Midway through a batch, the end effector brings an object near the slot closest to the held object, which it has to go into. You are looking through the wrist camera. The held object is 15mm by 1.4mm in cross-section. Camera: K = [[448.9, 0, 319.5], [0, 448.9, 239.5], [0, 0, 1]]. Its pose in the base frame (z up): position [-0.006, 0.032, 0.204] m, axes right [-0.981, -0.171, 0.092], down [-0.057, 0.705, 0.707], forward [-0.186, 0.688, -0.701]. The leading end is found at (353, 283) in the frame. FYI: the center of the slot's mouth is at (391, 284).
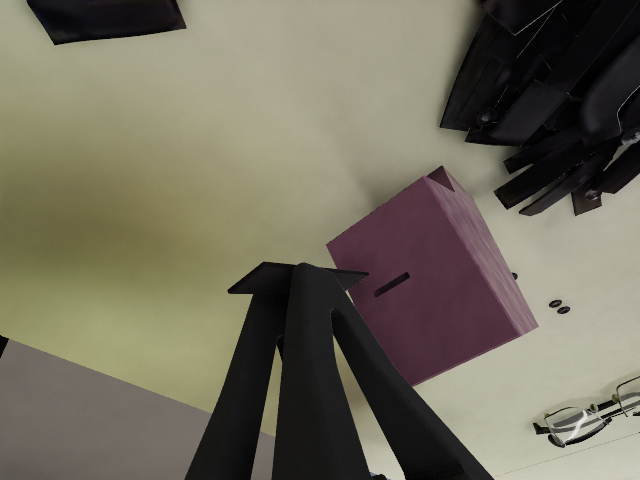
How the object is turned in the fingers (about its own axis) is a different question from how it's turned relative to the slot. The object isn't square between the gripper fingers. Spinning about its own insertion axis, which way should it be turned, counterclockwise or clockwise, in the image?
clockwise

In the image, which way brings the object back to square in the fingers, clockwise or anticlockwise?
clockwise

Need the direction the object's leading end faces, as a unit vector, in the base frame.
[-0.70, 0.55, -0.45]

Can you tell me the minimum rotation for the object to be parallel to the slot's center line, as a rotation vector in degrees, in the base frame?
[-1, -1, 0]

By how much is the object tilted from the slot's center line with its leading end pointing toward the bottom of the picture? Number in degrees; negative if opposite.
1

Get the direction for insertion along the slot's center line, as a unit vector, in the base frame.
[-0.70, 0.54, -0.47]

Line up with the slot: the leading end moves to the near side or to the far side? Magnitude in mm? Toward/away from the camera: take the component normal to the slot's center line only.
11.1 mm to the near side

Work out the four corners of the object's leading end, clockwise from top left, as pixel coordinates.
(337, 292), (368, 271), (370, 274), (339, 295)

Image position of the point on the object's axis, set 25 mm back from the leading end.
(315, 281)

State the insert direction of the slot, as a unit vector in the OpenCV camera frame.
[0.55, 0.08, 0.83]

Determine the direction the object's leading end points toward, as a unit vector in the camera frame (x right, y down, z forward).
[0.55, 0.11, 0.83]

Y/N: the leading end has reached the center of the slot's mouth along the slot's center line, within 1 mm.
No

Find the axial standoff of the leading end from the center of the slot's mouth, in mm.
8.6

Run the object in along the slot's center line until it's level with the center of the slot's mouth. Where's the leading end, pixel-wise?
(364, 283)

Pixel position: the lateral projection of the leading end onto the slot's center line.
(381, 284)
